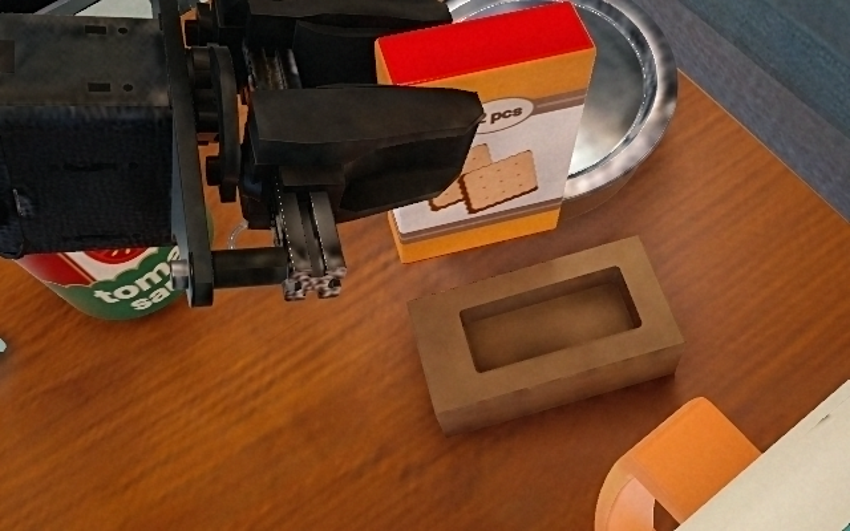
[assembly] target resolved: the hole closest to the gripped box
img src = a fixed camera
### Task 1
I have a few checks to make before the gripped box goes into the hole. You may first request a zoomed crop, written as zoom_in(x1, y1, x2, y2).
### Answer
zoom_in(230, 0, 750, 520)
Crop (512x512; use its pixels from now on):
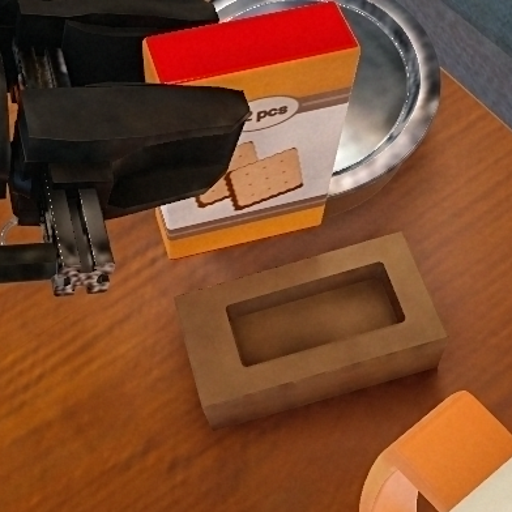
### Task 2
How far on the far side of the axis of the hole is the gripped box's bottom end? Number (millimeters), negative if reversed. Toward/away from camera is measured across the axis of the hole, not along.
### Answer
25.5
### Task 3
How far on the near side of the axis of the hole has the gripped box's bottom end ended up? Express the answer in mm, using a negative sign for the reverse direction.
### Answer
-25.5
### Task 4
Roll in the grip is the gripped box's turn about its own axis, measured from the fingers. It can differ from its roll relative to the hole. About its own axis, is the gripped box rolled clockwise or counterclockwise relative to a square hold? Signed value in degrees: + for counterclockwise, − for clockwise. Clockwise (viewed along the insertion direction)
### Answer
0.8
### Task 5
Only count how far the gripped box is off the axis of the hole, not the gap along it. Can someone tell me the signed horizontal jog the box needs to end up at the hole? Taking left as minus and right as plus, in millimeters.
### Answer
+20.1 mm
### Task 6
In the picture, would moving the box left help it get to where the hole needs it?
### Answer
No
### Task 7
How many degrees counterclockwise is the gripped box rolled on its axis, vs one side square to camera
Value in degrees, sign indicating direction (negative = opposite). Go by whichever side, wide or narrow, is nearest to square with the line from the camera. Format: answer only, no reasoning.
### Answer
20.5
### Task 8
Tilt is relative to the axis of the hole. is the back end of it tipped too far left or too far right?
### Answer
right
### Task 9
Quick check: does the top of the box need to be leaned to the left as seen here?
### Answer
Yes.
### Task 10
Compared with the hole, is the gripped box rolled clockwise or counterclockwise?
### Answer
counterclockwise
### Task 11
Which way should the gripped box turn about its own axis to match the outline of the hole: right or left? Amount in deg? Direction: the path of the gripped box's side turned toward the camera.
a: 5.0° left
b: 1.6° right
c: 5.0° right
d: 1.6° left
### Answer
d
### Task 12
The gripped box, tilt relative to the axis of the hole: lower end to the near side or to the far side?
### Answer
near side
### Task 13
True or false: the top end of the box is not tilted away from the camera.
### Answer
False
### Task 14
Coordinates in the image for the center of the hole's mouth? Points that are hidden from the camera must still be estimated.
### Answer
(313, 313)
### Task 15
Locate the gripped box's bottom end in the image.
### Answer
(238, 221)
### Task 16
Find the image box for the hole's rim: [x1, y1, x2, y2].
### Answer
[224, 260, 407, 368]
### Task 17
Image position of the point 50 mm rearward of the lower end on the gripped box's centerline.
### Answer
(246, 110)
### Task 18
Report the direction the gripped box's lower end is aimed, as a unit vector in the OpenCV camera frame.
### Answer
[0.01, 0.52, 0.85]
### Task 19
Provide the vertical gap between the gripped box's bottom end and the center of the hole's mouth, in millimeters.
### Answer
17.0 mm
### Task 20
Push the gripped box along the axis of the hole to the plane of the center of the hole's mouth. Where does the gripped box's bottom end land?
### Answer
(242, 247)
